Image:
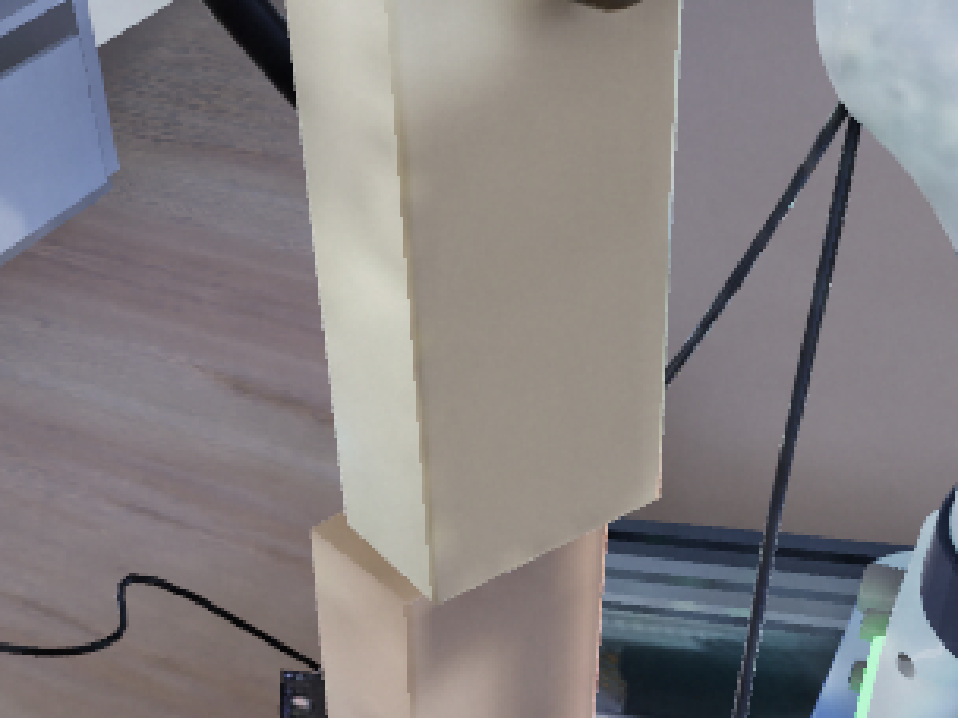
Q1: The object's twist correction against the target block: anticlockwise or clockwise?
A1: The twist correction is anticlockwise.

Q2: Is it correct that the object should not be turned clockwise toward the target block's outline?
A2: Yes

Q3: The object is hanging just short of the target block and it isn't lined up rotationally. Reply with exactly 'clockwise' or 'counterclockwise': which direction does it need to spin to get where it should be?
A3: counterclockwise

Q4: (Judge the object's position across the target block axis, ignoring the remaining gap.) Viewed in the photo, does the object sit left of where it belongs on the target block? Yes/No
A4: No

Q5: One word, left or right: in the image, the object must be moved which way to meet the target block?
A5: left

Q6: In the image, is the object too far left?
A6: No

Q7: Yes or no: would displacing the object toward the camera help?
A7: No
